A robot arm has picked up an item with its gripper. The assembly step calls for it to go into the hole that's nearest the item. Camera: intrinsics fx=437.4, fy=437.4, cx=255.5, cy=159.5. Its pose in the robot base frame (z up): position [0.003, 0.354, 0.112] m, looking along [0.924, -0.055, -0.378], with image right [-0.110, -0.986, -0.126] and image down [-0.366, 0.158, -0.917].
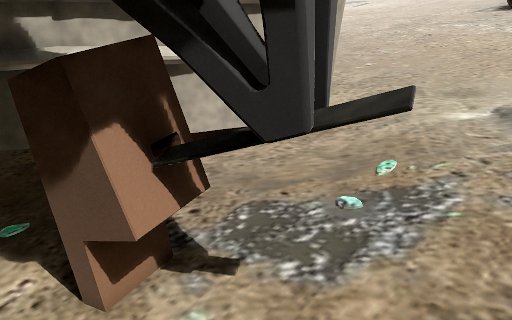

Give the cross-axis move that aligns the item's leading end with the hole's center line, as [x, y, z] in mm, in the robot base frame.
[4.9, -3.0, 2.8]
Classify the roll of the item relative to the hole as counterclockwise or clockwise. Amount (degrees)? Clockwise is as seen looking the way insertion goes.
Counterclockwise, 14°
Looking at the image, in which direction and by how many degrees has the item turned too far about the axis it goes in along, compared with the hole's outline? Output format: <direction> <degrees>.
counterclockwise 14
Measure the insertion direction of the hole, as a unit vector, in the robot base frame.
[0.60, 0.77, -0.22]
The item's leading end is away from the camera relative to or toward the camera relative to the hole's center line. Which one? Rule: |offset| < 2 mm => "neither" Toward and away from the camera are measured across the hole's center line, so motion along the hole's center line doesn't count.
Toward
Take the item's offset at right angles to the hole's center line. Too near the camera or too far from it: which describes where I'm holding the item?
Too near the camera.
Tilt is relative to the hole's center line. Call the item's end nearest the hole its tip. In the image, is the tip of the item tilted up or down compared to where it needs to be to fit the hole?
down
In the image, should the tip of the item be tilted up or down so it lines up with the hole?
up
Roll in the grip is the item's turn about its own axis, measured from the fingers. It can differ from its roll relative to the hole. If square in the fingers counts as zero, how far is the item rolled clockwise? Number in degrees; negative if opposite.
-13
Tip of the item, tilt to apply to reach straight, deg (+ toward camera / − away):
-4°
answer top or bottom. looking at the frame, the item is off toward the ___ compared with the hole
bottom
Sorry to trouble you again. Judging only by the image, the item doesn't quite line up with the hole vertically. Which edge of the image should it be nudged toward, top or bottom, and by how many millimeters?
Top, 4.2 mm
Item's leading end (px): (160,157)
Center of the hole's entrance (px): (166,144)
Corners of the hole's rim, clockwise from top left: (149,145), (177,130), (182,143), (154,159)
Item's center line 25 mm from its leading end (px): (217,144)
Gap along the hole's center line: 1.3 mm
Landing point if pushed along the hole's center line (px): (158,158)
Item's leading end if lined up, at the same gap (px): (168,144)
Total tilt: 5°
